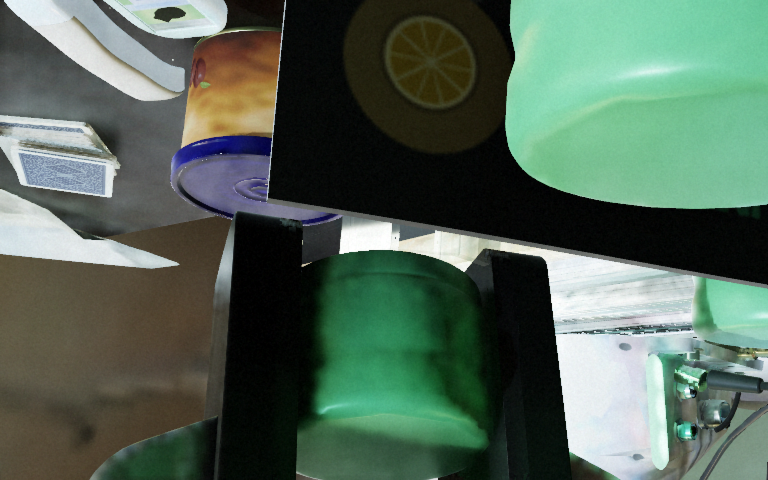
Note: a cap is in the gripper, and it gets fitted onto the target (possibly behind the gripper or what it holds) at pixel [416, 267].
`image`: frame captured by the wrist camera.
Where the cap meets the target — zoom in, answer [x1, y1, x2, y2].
[150, 100, 530, 480]
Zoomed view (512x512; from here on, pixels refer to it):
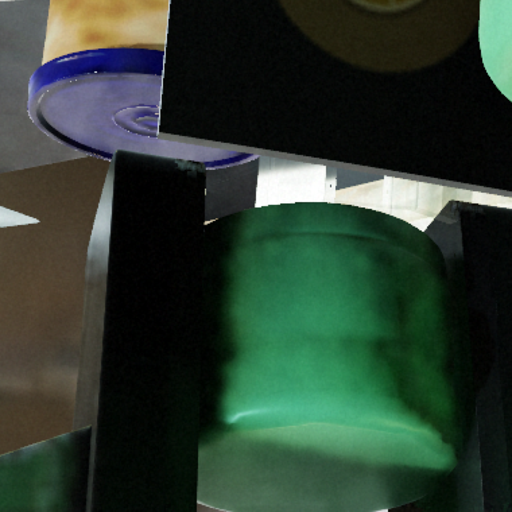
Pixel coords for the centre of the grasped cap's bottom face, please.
[305, 275]
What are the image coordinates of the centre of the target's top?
[359, 225]
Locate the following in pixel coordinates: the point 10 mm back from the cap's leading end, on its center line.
[308, 377]
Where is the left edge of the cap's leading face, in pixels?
[164, 276]
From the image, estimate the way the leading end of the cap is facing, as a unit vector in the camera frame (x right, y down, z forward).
[-0.02, -0.84, 0.55]
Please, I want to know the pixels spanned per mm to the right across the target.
11.0
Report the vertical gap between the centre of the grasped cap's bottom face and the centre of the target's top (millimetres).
4.8
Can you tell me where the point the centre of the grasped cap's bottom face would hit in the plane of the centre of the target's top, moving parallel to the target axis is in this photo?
[309, 222]
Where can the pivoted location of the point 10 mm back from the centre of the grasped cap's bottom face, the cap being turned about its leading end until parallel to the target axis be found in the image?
[297, 387]
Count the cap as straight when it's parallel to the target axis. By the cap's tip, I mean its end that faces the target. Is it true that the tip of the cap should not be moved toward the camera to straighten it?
No
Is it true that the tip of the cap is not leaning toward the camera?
Yes
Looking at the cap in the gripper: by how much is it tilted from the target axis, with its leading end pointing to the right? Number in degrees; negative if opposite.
-5.1
